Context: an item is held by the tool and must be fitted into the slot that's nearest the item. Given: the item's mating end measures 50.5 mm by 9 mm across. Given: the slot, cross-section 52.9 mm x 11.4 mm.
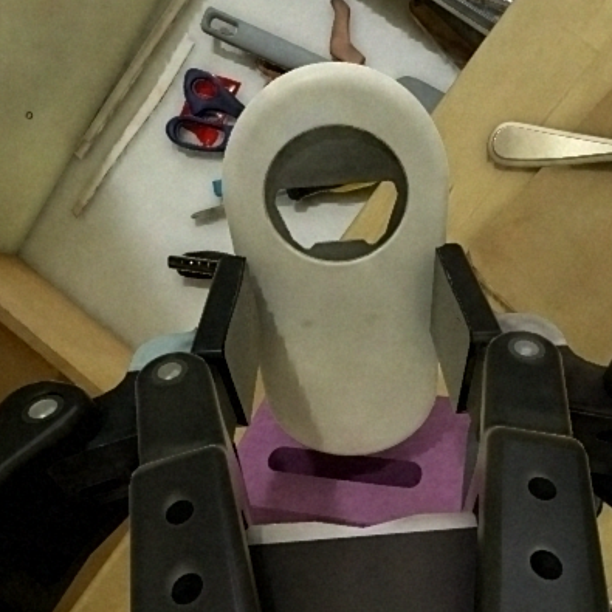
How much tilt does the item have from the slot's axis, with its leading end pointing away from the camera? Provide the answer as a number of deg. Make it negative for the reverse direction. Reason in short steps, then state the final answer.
Leading end at (356, 450)
50 mm back along its center line: (345, 315)
If it were straight, that would be at (343, 318)
The difference has a component of 3.5 px away from the camera
At about 1.98 px/mm, that's 3.5 / 1.98 = 1.8 mm
Its back end leans asin(1.8 / 50) = 2° that way, so its leading end points toward the camera
Final answer: -2
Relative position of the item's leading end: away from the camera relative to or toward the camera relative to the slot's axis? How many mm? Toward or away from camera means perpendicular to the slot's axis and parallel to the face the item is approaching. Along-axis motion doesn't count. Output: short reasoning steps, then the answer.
Leading end at (356, 450), slot at (342, 466)
Gap along the axis ≈ 6.7 mm
Pushed straight in, it lands at (357, 464)
Its miss has a component of 0.1 px away from the camera
Scale that way ≈ 2.29 px/mm
Offset = 0.1 / 2.29 = 0.0 mm
Final answer: 0.0 mm
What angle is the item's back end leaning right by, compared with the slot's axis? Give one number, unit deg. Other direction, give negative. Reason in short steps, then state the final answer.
Leading end at (356, 450)
50 mm back along its center line: (345, 315)
If it were straight, that would be at (343, 318)
The difference has a component of 2.5 px right
At about 3.85 px/mm, that's 2.5 / 3.85 = 0.6 mm
Its back end leans asin(0.6 / 50) = 1° that way, so its leading end points left
Final answer: 1
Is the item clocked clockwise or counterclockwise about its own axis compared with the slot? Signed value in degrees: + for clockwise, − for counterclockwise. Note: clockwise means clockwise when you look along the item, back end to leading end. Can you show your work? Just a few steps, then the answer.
Across its leading end, its midline runs from (330, 452) to (381, 449)
Matched to the slot, that would run from (331, 447) to (381, 453)
So it's rolled about 14° counterclockwise
Final answer: -14
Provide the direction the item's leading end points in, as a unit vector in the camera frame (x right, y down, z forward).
[0.07, 0.80, 0.59]
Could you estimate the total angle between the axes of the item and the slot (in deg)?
2 degrees
